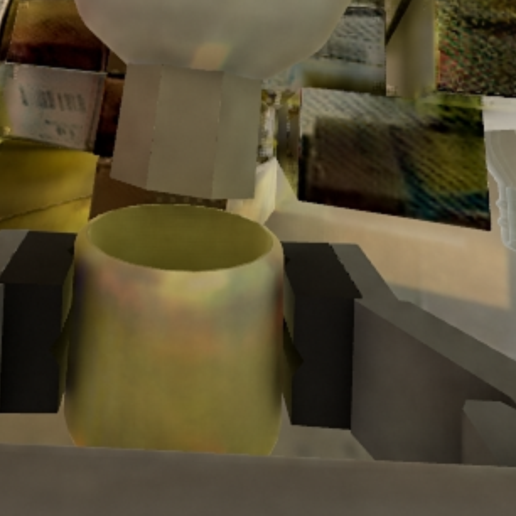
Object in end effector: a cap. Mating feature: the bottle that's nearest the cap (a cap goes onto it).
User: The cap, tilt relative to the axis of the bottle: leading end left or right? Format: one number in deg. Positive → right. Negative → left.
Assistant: -5
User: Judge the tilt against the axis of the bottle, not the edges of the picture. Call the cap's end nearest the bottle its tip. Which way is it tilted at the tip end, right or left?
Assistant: left
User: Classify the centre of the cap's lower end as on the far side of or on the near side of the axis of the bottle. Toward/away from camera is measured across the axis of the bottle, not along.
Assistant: Near side
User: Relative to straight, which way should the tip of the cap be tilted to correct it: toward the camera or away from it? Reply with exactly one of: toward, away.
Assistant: away
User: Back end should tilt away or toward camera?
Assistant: toward
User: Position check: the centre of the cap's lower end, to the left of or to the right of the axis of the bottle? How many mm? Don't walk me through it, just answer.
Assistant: Right, 0.4 mm
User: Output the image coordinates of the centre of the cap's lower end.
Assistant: [179, 231]
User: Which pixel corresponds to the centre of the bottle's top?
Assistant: [182, 183]
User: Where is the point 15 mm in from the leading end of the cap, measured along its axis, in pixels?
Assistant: [175, 332]
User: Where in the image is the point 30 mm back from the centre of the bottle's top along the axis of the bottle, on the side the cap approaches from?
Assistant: [161, 368]
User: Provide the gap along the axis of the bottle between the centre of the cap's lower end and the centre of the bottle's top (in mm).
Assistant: 5.9 mm
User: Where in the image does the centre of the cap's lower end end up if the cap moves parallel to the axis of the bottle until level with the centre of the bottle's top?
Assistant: [183, 193]
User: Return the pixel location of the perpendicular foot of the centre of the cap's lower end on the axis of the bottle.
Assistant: [178, 217]
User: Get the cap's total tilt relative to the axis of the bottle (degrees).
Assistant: 7 deg
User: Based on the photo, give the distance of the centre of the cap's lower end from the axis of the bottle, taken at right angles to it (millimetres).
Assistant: 10.8 mm
